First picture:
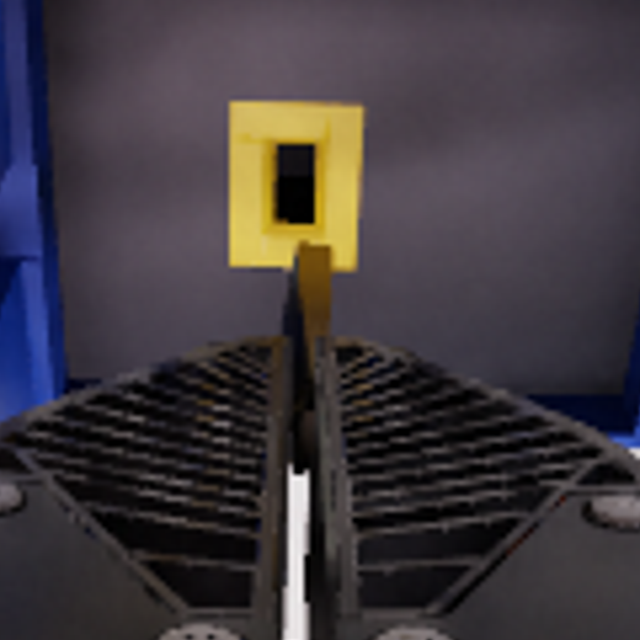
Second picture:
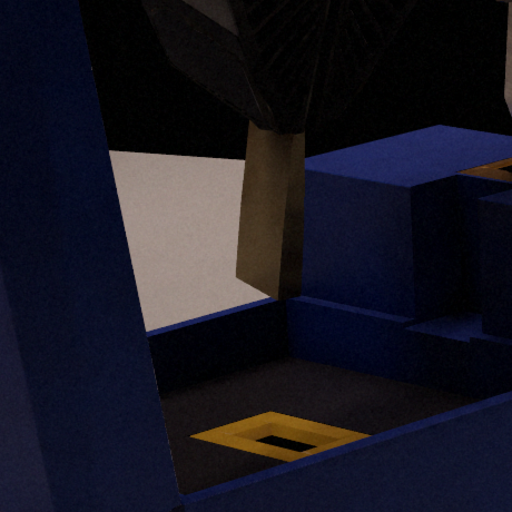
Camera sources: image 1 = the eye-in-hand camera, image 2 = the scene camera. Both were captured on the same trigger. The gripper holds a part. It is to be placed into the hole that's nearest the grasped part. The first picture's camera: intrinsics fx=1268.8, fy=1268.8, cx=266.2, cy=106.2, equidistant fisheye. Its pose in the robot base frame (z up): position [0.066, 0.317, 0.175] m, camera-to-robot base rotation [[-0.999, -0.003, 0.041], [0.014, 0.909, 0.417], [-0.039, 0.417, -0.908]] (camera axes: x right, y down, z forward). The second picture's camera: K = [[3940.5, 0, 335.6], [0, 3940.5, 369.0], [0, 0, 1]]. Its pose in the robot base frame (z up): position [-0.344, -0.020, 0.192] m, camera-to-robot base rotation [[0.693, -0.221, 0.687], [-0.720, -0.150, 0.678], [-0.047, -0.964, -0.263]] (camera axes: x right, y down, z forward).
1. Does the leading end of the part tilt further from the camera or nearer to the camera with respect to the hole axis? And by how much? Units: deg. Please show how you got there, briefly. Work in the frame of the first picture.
Leading end at (306, 286)
30 mm back along its center line: (306, 406)
If it were straight, that would be at (303, 445)
The difference has a component of 36.8 px nearer to the camera
At about 7.66 px/mm, that's 36.8 / 7.66 = 4.8 mm
Its tail end leans asin(4.8 / 30) = 9° that way, so its leading end points further from the camera
Answer: Further, 9 degrees
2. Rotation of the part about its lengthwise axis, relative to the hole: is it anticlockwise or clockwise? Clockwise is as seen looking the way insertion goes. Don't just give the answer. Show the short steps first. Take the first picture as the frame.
Across its leading end, its midline runs from (288, 283) to (324, 289)
Matched to the hole, that would run from (288, 285) to (324, 286)
So it's rolled about 8° clockwise
Answer: Clockwise
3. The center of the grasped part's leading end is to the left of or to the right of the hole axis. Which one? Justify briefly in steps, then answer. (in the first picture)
Leading end at (306, 286), hole at (294, 188)
Gap along the axis ≈ 24.5 mm
Pushed straight in, it lands at (308, 190)
Its miss has a component of 14.2 px to the right
Scale that way ≈ 7.24 px/mm
Offset = 14.2 / 7.24 = 2.0 mm
Answer: Right
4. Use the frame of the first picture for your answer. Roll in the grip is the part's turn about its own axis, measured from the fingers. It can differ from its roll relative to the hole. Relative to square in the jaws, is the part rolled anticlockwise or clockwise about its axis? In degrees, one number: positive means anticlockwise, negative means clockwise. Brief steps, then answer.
Across its leading end, its midline runs from (288, 283) to (324, 289)
Square in the fingers, that would run from (288, 285) to (324, 286)
So it's rolled about 9° clockwise
Answer: -9
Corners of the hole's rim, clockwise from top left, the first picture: (268, 140), (324, 142), (320, 235), (265, 233)
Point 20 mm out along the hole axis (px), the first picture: (291, 265)
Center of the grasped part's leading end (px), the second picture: (268, 287)
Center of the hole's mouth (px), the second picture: (285, 437)
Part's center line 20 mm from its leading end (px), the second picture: (275, 164)
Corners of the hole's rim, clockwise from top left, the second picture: (235, 434), (271, 423), (336, 439), (300, 450)
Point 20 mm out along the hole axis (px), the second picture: (279, 313)
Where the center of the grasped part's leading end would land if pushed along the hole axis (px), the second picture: (276, 439)
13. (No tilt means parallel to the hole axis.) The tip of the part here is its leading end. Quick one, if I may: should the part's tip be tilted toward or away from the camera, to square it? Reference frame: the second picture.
Toward
